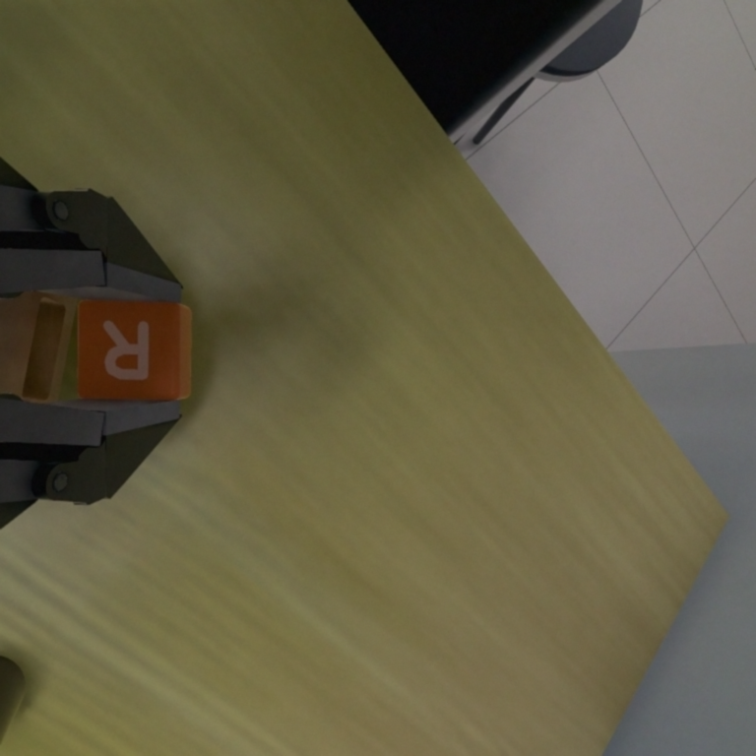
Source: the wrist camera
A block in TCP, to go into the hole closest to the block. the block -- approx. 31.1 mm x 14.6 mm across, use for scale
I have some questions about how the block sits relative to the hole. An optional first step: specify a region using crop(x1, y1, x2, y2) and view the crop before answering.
crop(0, 210, 260, 470)
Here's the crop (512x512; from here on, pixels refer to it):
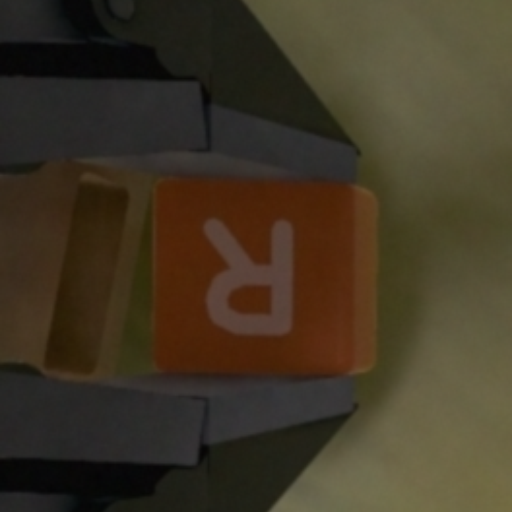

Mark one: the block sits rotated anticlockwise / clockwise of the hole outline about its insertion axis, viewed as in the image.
anticlockwise

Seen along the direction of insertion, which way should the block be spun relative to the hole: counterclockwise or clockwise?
It should be spun clockwise.

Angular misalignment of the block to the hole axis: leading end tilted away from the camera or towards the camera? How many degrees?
4° away

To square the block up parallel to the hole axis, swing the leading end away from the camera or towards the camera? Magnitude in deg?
4° towards

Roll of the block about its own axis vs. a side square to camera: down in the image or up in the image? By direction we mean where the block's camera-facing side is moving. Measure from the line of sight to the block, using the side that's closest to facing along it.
up

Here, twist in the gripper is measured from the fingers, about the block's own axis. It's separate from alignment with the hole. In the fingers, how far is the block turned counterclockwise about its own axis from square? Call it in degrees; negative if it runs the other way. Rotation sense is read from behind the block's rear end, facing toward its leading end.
-1
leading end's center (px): (172, 276)
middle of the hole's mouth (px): (88, 276)
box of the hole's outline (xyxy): [40, 169, 131, 375]
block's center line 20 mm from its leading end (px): (297, 279)
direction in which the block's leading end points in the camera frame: [-1.00, -0.01, -0.06]
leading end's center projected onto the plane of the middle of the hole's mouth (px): (89, 264)
